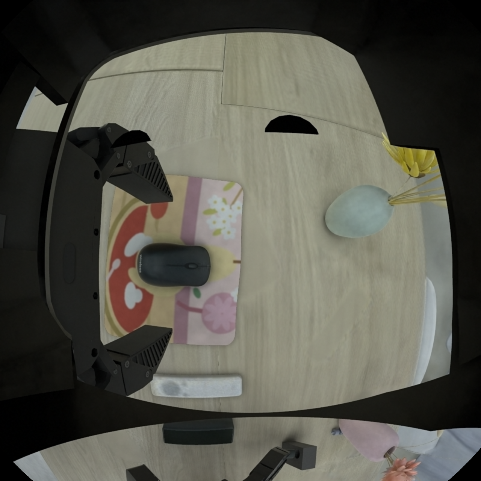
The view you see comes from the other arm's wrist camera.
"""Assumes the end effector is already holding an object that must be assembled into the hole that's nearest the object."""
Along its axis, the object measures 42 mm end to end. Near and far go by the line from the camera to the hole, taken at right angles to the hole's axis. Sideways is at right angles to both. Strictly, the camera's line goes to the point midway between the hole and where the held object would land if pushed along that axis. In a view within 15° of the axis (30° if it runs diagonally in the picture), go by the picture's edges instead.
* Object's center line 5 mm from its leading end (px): (291, 453)
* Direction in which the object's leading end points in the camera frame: [0.98, 0.20, -0.09]

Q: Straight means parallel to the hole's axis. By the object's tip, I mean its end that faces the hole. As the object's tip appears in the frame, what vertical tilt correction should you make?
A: Tip tilted up

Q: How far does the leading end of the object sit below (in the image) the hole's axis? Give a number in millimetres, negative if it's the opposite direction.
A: -1.3
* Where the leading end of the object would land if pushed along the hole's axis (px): (297, 453)
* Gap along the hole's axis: 7.5 mm
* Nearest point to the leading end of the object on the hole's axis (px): (293, 454)

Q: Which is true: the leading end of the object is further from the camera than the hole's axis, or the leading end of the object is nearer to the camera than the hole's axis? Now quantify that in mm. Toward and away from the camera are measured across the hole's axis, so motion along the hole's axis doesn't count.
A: Can't tell exactly from this view: somewhere between 5.0 mm nearer and 11.0 mm further. A closer look or another angle would help.
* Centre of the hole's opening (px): (297, 453)
